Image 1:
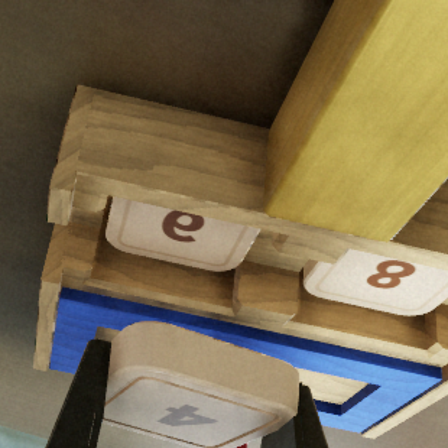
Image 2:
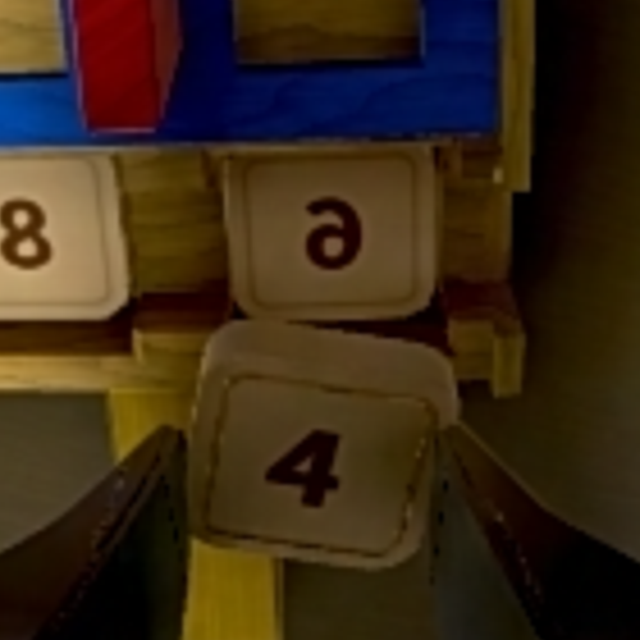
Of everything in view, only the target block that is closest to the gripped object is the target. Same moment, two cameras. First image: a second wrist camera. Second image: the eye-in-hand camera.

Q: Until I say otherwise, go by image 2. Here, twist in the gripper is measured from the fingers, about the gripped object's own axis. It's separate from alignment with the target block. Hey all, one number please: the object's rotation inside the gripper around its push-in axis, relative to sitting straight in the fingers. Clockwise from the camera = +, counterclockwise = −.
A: 12.0°
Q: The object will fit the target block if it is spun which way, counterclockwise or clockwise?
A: counterclockwise
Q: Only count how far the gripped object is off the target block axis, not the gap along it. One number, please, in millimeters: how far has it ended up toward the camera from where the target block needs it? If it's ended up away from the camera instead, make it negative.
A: -8.4 mm
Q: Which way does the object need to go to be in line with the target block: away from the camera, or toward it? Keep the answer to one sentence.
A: It needs to go toward the camera.
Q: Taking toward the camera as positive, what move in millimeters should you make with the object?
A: 8.4 mm
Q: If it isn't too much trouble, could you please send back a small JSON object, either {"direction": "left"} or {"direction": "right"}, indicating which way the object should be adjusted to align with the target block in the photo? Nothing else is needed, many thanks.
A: {"direction": "right"}
